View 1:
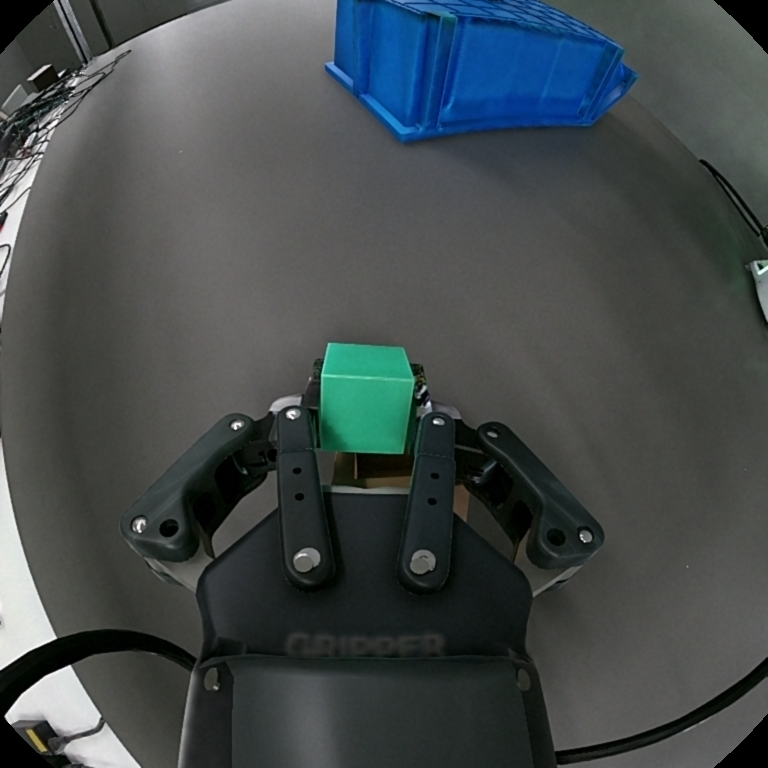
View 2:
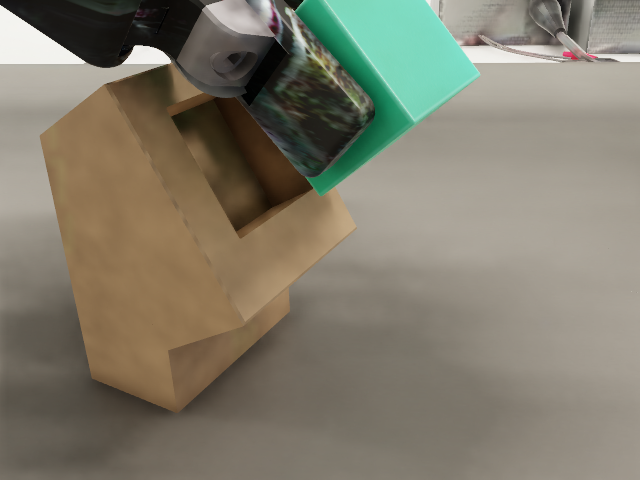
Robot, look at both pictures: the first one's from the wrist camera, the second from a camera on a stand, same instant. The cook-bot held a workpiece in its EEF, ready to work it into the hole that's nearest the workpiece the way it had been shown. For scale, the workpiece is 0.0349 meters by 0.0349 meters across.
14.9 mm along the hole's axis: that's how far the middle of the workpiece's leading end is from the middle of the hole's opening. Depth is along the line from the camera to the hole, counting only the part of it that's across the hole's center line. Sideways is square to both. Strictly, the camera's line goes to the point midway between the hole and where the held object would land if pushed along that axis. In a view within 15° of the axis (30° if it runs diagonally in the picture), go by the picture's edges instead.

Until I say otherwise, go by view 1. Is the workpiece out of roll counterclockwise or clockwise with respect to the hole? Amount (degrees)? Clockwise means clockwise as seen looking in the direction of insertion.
0.9° counterclockwise
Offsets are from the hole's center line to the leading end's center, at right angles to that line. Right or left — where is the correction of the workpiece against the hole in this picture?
Right
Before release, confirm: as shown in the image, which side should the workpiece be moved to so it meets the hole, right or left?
Right
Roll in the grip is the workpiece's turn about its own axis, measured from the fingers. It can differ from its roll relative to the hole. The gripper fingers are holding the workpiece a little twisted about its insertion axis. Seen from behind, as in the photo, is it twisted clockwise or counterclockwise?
Counterclockwise
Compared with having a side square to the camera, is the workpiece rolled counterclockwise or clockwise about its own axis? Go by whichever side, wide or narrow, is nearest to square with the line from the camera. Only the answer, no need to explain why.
counterclockwise
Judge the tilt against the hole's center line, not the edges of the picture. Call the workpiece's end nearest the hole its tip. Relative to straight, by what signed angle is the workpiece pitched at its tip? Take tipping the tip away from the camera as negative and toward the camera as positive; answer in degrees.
-10.7°
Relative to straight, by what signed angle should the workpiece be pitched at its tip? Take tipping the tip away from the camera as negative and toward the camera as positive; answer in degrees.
+10.7°
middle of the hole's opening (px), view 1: (392, 457)
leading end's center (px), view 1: (361, 429)
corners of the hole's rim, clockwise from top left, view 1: (355, 443), (423, 440), (436, 474), (354, 478)
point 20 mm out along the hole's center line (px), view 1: (391, 418)
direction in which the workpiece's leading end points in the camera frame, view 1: [-0.10, 0.89, 0.44]
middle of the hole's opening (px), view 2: (246, 151)
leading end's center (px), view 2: (316, 116)
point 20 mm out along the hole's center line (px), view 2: (301, 121)
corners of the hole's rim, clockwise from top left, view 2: (165, 107), (252, 73), (314, 188), (240, 239)
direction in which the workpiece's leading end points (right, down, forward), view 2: [-0.57, 0.40, 0.72]
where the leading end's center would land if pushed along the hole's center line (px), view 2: (277, 138)
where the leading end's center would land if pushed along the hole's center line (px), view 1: (363, 458)
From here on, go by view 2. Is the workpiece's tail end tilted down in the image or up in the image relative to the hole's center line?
up
